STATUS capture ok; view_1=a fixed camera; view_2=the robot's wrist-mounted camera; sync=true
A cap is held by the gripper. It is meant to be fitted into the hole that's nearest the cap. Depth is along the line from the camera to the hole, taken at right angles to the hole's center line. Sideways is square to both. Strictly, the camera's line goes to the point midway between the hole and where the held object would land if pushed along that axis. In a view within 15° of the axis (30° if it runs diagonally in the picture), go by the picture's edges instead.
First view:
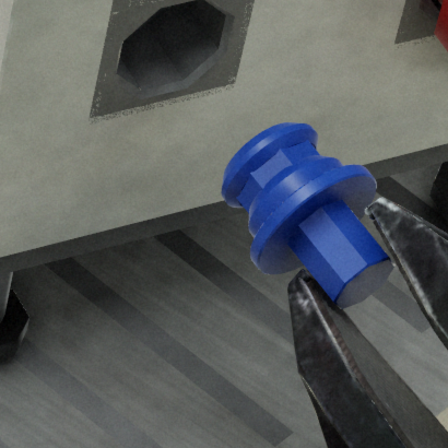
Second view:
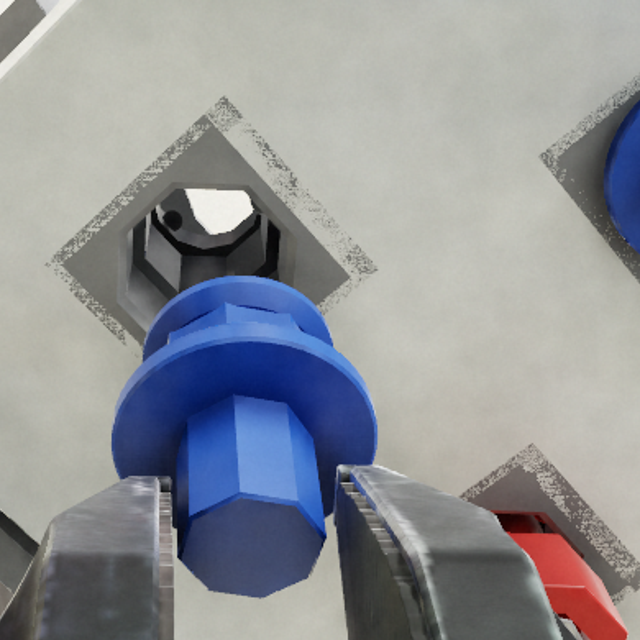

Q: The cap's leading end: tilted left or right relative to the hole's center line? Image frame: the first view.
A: left
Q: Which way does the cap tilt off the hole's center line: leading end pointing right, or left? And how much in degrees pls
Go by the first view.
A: left, 5°
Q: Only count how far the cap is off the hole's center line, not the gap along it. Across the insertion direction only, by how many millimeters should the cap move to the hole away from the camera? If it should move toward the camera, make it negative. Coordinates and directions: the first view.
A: +2.8 mm
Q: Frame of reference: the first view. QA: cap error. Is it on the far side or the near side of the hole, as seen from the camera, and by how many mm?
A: Near side, 2.8 mm
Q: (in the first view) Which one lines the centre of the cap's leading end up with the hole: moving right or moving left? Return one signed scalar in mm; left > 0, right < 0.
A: +2.2
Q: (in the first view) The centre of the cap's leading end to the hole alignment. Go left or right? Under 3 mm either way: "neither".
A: neither
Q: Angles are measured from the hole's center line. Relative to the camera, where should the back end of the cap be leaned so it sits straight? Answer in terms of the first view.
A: Toward the camera
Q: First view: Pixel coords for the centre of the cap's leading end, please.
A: (260, 154)
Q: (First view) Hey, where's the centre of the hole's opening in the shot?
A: (174, 47)
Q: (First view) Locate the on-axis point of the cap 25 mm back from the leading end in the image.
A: (354, 270)
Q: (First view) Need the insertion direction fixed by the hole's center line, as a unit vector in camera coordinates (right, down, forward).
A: [-0.44, -0.69, 0.58]
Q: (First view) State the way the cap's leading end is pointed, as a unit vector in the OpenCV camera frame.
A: [-0.57, -0.72, 0.39]
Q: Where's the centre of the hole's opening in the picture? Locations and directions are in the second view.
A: (207, 270)
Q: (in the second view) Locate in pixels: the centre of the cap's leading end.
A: (236, 345)
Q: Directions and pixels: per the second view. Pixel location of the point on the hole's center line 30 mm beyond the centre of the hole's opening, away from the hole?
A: (206, 370)
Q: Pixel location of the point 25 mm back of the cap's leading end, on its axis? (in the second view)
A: (249, 523)
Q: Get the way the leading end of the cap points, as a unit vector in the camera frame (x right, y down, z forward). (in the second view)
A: [0.01, -0.65, 0.76]
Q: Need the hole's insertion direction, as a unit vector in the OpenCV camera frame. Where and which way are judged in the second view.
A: [0.04, -0.46, 0.89]
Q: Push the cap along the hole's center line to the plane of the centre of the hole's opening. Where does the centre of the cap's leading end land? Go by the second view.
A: (232, 253)
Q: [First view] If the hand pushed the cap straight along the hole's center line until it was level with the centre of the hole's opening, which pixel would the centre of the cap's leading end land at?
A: (179, 30)
